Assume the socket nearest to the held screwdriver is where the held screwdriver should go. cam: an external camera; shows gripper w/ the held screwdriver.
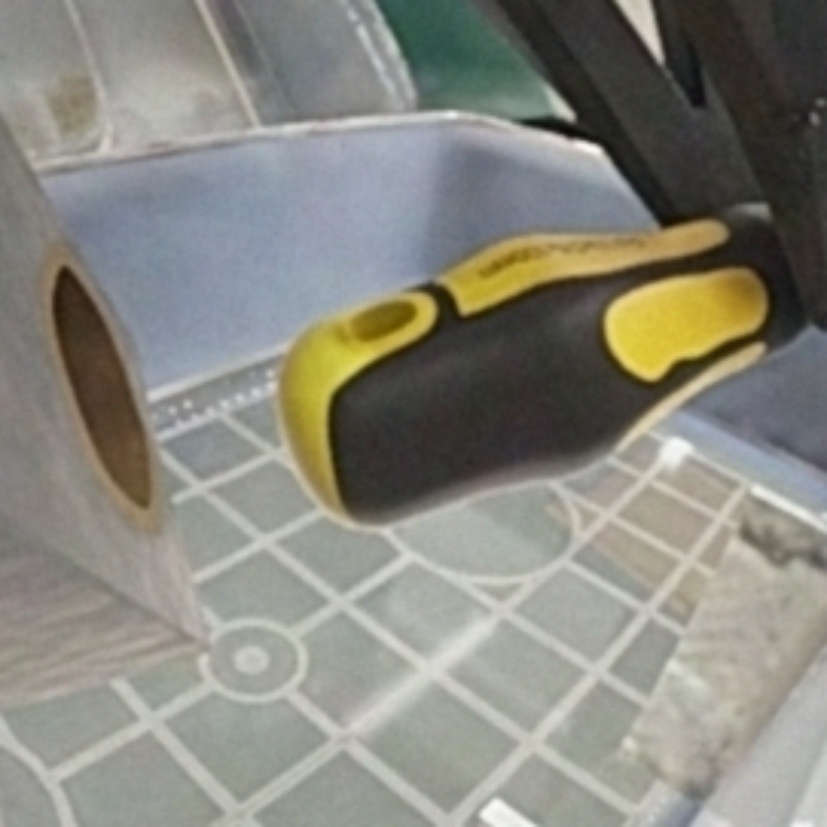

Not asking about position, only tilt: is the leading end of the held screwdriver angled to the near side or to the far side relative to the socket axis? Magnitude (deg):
0°

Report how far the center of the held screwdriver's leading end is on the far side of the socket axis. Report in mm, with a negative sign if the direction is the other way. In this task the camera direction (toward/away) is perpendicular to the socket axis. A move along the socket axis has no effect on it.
6

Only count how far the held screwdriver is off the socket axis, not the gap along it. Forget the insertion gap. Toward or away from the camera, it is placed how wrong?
Too far away from the camera

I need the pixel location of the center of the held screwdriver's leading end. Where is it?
[285, 448]

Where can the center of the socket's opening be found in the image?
[105, 386]

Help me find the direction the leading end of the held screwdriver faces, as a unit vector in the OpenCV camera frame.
[-0.94, 0.32, -0.09]

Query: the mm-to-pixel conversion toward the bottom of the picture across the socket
9.6

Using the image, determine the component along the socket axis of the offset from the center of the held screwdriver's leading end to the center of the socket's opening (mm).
16

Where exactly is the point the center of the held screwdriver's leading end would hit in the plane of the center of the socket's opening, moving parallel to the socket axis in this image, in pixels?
[155, 493]
